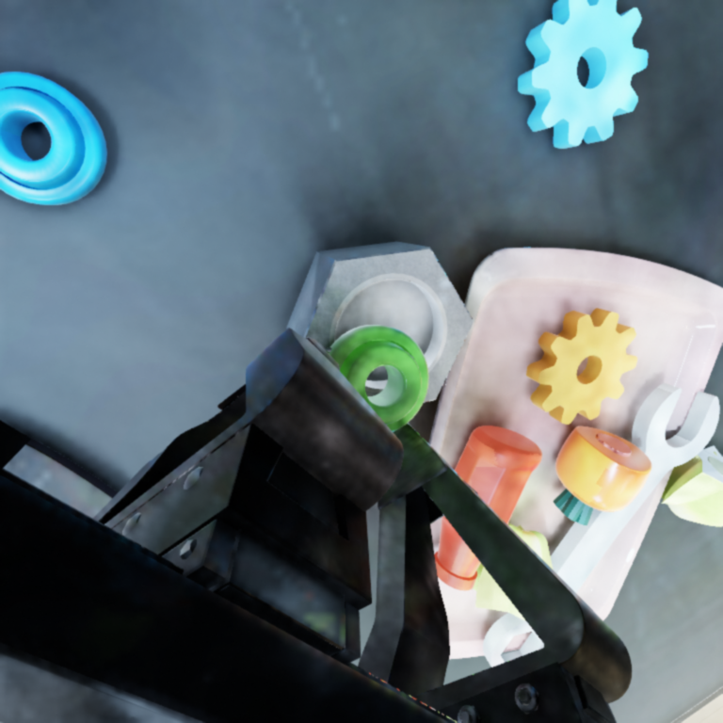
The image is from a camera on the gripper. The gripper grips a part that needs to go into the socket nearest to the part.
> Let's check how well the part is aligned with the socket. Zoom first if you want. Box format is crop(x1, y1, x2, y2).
crop(220, 230, 530, 540)
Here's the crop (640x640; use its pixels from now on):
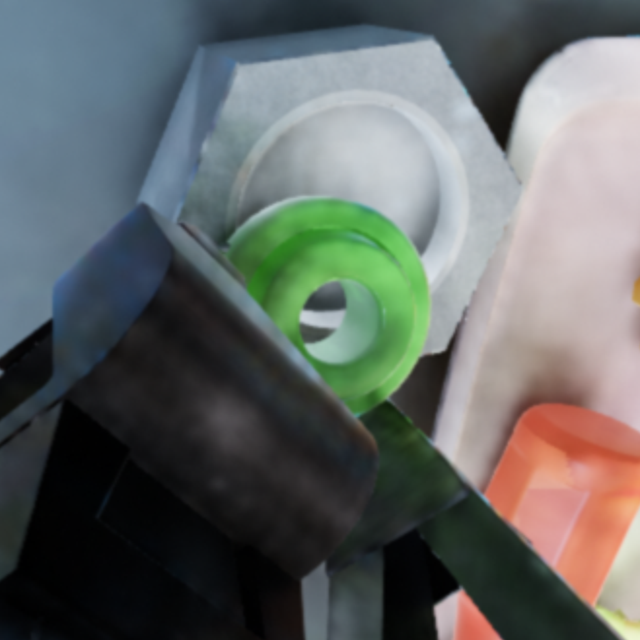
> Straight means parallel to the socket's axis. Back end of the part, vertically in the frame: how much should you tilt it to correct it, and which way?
10°, down
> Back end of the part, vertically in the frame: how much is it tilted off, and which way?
10°, up
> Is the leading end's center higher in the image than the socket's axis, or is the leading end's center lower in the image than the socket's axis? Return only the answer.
lower
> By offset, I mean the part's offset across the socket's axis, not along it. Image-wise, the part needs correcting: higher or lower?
Higher
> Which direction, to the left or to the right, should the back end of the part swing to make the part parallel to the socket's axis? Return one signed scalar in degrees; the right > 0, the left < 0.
-3
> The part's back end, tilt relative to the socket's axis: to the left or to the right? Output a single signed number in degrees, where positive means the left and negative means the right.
-3
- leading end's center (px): (310, 307)
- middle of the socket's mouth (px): (351, 220)
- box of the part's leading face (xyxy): [201, 195, 410, 413]
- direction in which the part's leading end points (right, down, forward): [-0.32, -0.14, 0.94]
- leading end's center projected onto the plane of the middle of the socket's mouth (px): (294, 288)
